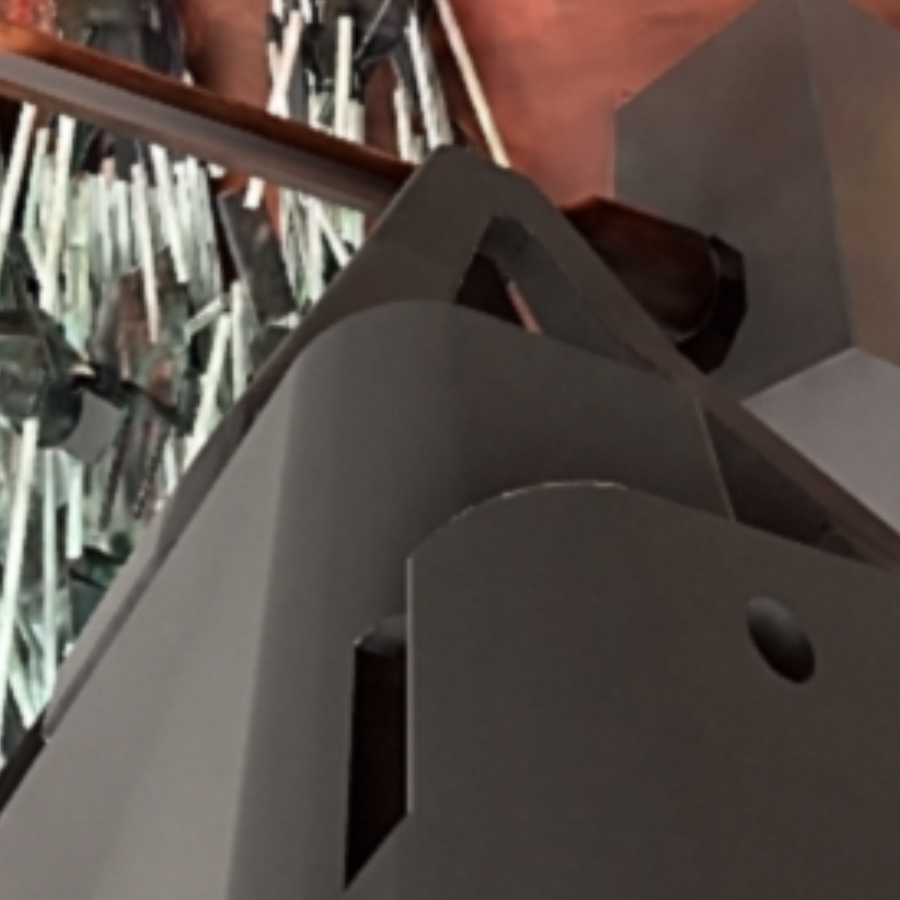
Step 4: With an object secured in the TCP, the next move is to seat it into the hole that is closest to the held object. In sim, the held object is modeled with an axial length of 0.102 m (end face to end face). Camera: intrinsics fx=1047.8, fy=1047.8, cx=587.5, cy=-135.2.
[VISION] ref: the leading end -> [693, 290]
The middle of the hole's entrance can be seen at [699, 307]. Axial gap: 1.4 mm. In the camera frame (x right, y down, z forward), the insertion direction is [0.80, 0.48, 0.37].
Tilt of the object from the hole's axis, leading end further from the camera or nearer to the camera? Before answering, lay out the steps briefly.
Leading end at [693, 290]
50 mm back along its center line: [373, 182]
If it were straight, that would be at [387, 158]
The difference has a component of 4.7 px further from the camera
At about 2.62 px/mm, that's 4.7 / 2.62 = 1.8 mm
Its tail end leans asin(1.8 / 50) = 2° that way, so its leading end points nearer to the camera
Answer: Nearer
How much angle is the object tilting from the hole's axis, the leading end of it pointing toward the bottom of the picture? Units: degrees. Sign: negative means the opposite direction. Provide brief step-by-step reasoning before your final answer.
Leading end at [693, 290]
50 mm back along its center line: [373, 182]
If it were straight, that would be at [387, 158]
The difference has a component of 27.3 px toward the bottom of the picture
At about 8.47 px/mm, that's 27.3 / 8.47 = 3.2 mm
Its tail end leans asin(3.2 / 50) = 4° that way, so its leading end points toward the top of the picture
Answer: -4
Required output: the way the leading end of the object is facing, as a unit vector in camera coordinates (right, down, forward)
[0.84, 0.42, 0.35]
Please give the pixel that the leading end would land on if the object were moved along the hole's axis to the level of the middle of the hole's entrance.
[701, 294]
